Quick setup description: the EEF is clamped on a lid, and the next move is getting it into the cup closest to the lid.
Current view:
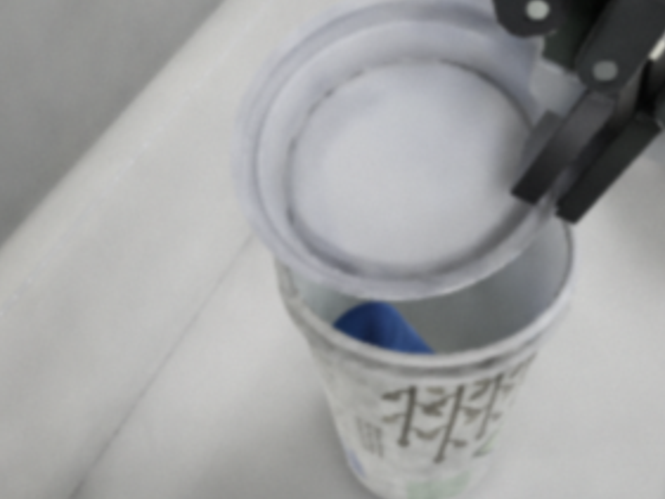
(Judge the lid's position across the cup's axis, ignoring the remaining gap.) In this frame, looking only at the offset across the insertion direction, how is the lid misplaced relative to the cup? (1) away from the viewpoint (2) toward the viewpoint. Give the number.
1
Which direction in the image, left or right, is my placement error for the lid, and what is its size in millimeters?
Left, 5.5 mm
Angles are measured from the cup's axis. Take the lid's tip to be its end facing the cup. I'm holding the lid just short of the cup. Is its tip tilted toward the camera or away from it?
Away from the camera.
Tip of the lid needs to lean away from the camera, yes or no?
No
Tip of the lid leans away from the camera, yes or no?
Yes
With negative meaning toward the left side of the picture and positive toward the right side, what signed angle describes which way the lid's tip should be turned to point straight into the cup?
-6°
